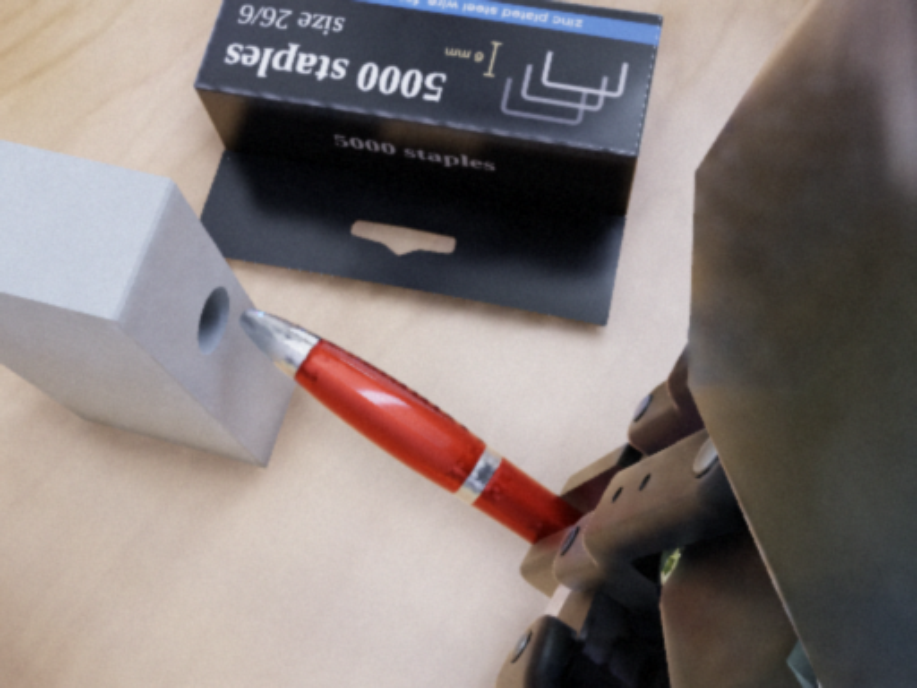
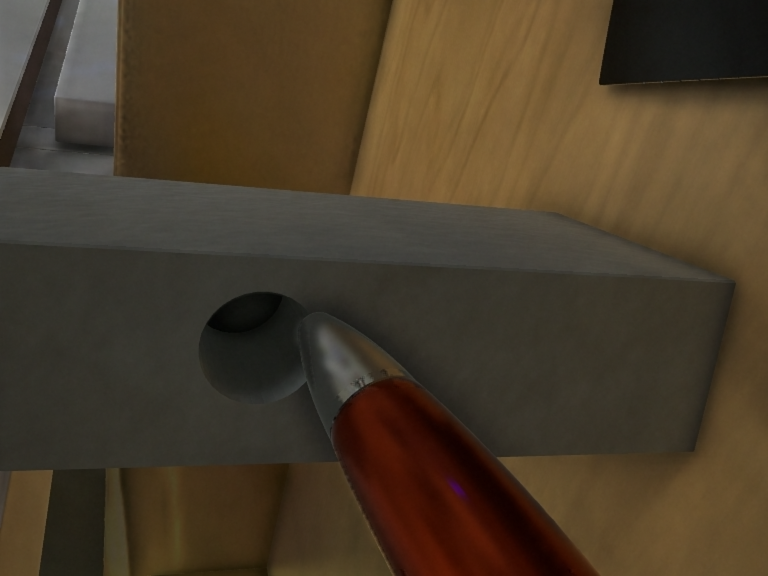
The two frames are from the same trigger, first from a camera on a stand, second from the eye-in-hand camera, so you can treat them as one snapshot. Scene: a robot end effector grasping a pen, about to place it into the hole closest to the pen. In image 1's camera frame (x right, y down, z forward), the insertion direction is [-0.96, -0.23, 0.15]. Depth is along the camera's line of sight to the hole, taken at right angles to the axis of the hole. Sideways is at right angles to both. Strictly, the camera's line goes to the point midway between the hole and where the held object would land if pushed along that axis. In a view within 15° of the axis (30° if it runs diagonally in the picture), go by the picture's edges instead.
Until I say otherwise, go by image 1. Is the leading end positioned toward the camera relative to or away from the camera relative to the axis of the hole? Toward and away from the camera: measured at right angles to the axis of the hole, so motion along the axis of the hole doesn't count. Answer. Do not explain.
Away
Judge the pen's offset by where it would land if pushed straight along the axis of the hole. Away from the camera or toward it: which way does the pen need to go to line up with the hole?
toward
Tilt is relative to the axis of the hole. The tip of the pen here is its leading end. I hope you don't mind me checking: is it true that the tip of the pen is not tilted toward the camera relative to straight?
No
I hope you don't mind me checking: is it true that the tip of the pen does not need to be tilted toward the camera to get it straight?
Yes
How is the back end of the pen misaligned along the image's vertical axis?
Tilted down
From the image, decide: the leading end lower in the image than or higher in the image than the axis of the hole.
Higher
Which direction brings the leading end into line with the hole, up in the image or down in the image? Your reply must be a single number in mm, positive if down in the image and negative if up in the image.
2.4
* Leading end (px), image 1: (242, 314)
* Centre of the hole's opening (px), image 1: (214, 320)
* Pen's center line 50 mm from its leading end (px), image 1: (458, 460)
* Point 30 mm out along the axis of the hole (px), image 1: (366, 358)
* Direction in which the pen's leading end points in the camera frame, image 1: [-0.83, -0.56, -0.01]
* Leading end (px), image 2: (313, 324)
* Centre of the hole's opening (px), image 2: (260, 349)
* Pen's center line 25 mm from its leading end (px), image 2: (434, 495)
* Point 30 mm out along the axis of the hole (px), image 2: (317, 491)
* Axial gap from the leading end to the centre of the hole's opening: 3.0 mm
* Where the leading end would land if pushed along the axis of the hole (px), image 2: (307, 315)
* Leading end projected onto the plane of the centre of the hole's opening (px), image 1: (228, 311)
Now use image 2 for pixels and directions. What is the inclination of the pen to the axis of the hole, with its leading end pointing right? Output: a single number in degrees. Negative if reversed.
-4
